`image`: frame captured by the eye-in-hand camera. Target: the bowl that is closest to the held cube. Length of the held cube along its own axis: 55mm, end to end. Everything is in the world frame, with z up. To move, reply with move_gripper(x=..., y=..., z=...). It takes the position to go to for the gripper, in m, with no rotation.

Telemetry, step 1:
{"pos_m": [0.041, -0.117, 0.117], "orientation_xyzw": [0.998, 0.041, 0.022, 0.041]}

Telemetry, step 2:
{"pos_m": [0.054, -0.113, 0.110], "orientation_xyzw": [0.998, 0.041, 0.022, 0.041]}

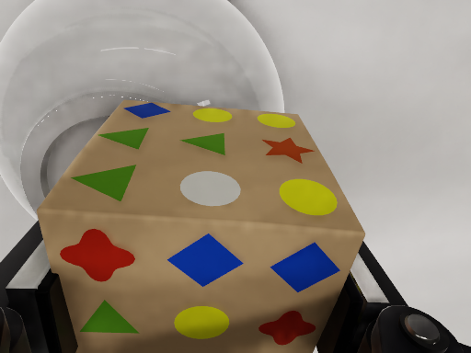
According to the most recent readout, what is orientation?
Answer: [0.998, 0.041, 0.022, 0.041]
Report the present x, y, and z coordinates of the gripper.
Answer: [0.054, -0.113, 0.110]
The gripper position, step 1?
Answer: [0.041, -0.117, 0.117]
